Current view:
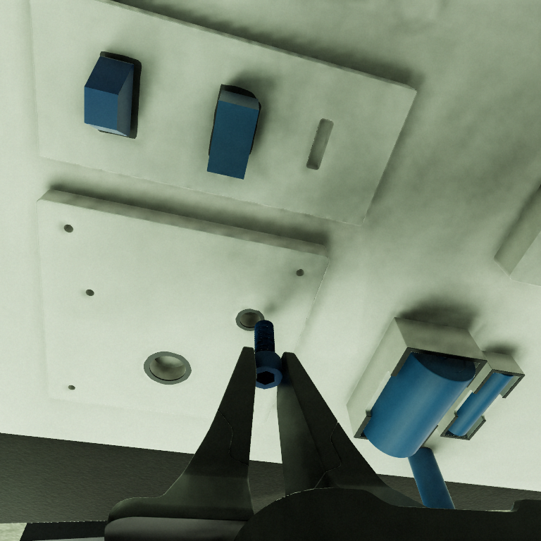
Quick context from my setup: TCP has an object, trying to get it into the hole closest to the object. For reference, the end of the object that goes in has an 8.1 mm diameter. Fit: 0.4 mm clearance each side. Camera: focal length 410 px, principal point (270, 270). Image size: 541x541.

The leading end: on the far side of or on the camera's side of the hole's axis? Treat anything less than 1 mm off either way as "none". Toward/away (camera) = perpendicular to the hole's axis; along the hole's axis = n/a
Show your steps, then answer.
Leading end at (264, 326), hole at (250, 320)
Gap along the axis ≈ 6.5 mm
Pushed straight in, it lands at (263, 316)
Its miss has a component of 3.7 px towards the camera
Scale that way ≈ 1.74 px/mm
Offset = 3.7 / 1.74 = 2.1 mm
So: Camera's side

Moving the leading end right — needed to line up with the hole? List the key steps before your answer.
Leading end at (264, 326), hole at (250, 320)
Gap along the axis ≈ 6.5 mm
Pushed straight in, it lands at (263, 316)
Its miss has a component of 13.5 px right
Scale that way ≈ 2.28 px/mm
Offset = 13.5 / 2.28 = 5.9 mm
So: No

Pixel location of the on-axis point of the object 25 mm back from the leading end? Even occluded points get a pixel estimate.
(265, 371)

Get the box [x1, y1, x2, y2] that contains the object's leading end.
[254, 318, 273, 333]

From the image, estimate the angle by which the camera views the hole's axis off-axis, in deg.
41°

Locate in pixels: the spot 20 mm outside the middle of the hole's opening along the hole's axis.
(250, 353)

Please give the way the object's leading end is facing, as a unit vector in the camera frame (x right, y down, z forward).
[-0.04, -0.57, 0.82]
